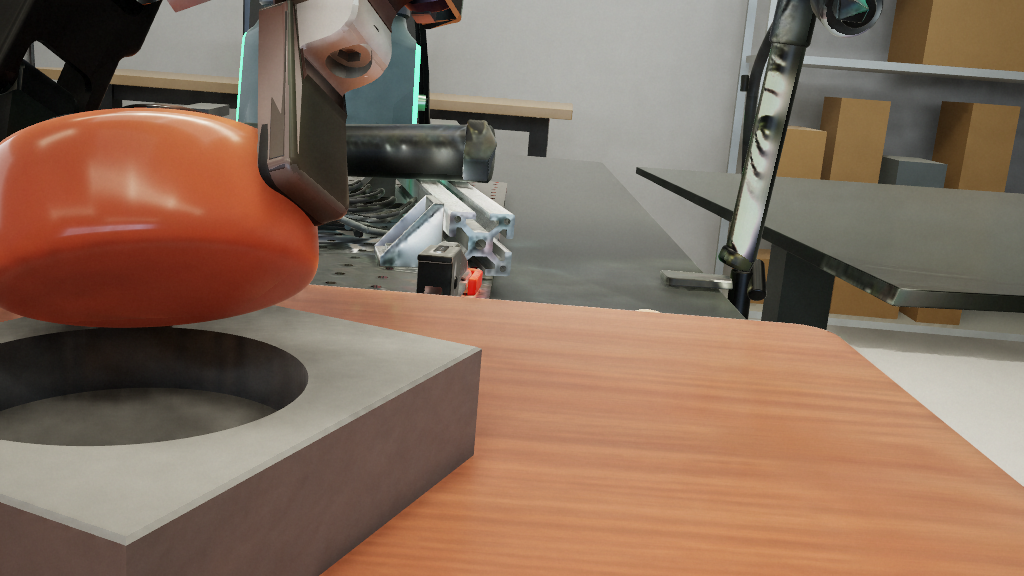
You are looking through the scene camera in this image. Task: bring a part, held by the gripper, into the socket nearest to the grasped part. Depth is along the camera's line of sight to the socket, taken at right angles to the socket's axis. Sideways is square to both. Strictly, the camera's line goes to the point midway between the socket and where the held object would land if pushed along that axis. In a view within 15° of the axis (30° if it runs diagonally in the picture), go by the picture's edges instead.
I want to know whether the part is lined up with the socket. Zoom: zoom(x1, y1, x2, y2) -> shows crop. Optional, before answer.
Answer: zoom(0, 26, 550, 576)
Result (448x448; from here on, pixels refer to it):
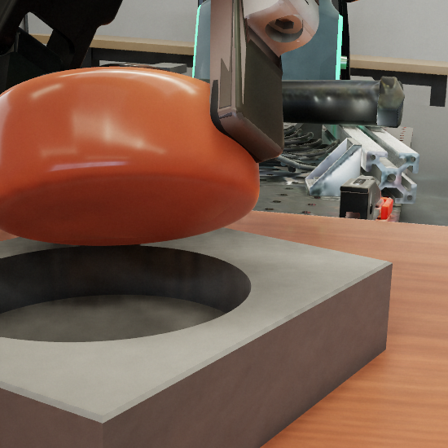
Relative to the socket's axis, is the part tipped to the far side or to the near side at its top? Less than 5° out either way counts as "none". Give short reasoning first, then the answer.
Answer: If it were straight, the part would be seen about 76° from end-on
It's seen about 107° from end-on
Its top leans 107 - 76 = 31° to the far side, so its leading end points to the near side
=> far side
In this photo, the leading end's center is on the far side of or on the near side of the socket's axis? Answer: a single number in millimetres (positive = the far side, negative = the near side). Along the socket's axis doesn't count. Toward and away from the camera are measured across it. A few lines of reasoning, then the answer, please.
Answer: Leading end at x=129, y=215, socket at x=104, y=284
Gap along the axis ≈ 15.3 mm
Pushed straight in, it lands at x=129, y=279
Its miss has a component of 4.5 px to the far side
Scale that way ≈ 1.4 px/mm
Offset = 4.5 / 1.4 = 3.2 mm
=> 3.2
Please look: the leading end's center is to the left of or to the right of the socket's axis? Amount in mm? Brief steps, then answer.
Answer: Leading end at x=129, y=215, socket at x=104, y=284
Gap along the axis ≈ 15.3 mm
Pushed straight in, it lands at x=129, y=279
Its miss has a component of 25.1 px right
Scale that way ≈ 4.7 px/mm
Offset = 25.1 / 4.7 = 5.3 mm
=> 5.3 mm right
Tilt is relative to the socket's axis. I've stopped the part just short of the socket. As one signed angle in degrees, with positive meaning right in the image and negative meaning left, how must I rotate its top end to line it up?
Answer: 2°
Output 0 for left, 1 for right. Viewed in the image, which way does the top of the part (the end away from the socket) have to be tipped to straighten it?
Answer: 1
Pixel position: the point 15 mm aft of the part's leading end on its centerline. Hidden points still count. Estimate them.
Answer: x=125, y=153
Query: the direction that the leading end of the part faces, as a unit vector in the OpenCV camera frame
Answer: [0.15, 0.96, -0.25]
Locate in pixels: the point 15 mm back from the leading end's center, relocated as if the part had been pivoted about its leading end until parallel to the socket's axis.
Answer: x=128, y=150
